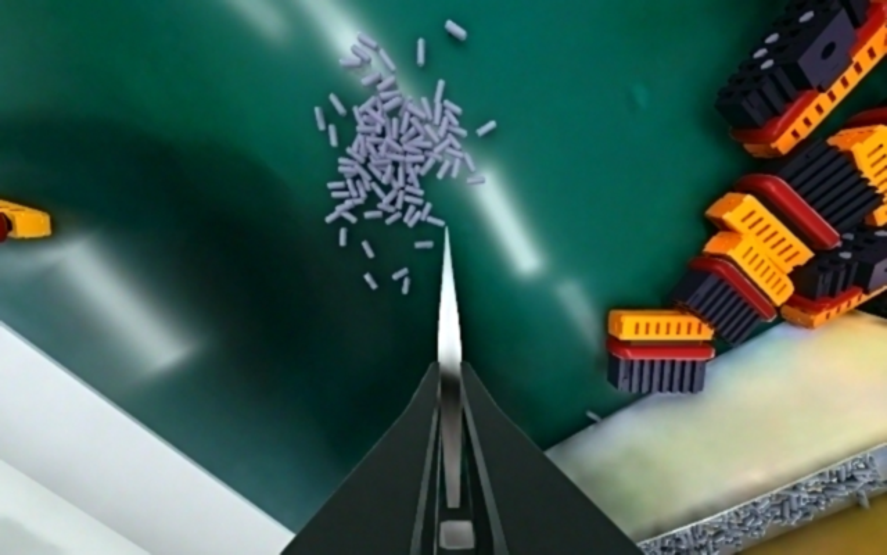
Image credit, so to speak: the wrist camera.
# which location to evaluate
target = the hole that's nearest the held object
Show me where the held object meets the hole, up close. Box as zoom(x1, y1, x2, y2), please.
zoom(390, 415, 530, 555)
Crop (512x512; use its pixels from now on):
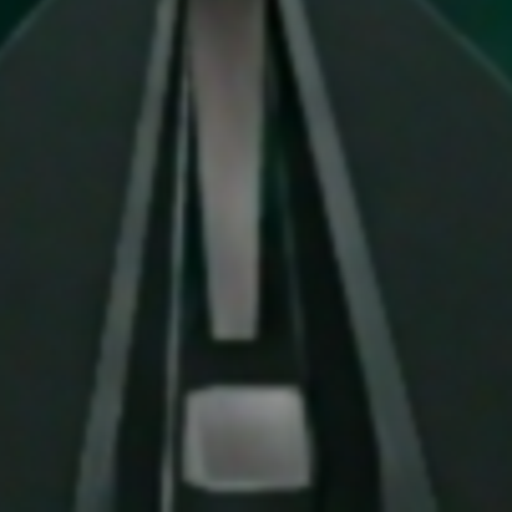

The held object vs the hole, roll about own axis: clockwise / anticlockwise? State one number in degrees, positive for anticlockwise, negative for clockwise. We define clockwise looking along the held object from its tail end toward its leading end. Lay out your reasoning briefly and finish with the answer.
Across its leading end, its midline runs from (212, 333) to (255, 333)
Matched to the hole, that would run from (212, 332) to (255, 333)
So it's rolled about 2° anticlockwise
So: 2

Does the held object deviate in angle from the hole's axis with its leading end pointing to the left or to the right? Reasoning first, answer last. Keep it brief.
Leading end at (233, 333)
30 mm back along its center line: (228, 119)
If it were straight, that would be at (212, 139)
The difference has a component of 18.0 px to the right
At about 8.73 px/mm, that's 18.0 / 8.73 = 2.1 mm
Its tail end leans asin(2.1 / 30) = 4° that way, so its leading end points to the left
So: left

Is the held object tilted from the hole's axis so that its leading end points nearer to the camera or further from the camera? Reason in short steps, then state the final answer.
Leading end at (233, 333)
30 mm back along its center line: (228, 119)
If it were straight, that would be at (212, 139)
The difference has a component of 19.0 px further from the camera
At about 7.72 px/mm, that's 19.0 / 7.72 = 2.5 mm
Its tail end leans asin(2.5 / 30) = 5° that way, so its leading end points nearer to the camera
So: nearer

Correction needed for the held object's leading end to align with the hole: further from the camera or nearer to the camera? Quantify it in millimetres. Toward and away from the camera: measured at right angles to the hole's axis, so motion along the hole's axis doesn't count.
nearer, 8.7 mm

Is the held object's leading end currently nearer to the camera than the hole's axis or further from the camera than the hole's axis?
further

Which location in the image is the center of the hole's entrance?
(252, 435)

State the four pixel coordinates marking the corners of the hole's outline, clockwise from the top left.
(195, 393), (310, 391), (315, 481), (191, 482)

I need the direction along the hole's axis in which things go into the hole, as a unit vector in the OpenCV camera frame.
[0.09, 0.96, 0.26]

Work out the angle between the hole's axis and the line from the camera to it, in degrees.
31 degrees

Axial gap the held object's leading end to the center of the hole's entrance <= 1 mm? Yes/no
no

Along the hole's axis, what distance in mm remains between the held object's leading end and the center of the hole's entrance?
3.3 mm

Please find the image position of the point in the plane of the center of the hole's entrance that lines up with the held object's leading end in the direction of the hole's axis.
(236, 352)
